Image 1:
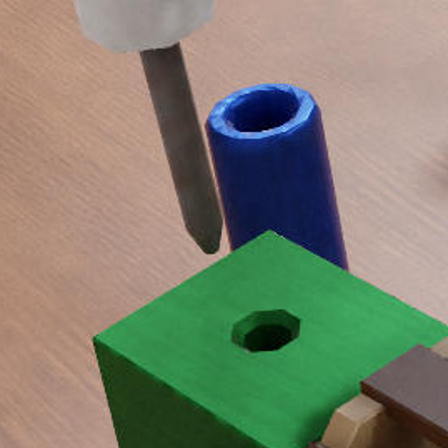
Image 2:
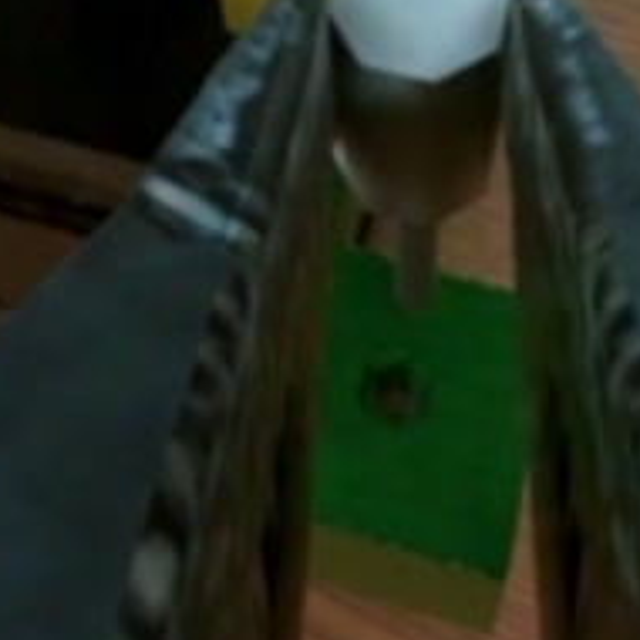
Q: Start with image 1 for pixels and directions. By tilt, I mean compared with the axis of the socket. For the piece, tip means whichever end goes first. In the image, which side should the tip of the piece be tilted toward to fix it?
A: Left

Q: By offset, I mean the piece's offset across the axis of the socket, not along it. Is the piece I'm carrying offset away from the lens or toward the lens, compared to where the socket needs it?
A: It's offset toward the lens.

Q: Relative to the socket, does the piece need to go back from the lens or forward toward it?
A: Back from the lens, 1.3 mm.

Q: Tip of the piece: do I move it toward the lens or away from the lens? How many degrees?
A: Toward the lens, 3°

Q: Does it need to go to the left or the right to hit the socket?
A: right
